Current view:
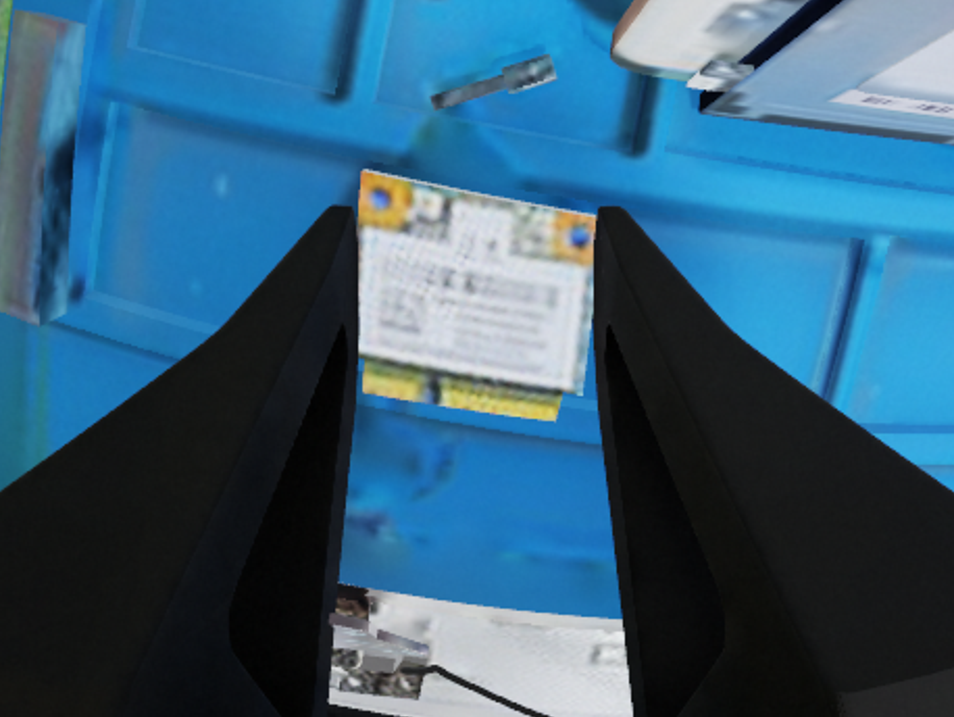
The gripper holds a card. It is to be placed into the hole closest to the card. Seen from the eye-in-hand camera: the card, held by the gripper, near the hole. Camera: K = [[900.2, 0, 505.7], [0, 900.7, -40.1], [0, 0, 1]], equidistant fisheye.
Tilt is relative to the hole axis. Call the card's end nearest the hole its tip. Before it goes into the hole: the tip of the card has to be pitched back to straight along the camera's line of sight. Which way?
Toward the lens

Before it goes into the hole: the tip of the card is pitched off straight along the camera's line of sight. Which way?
Away from the lens

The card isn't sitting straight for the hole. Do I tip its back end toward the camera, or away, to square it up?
Away
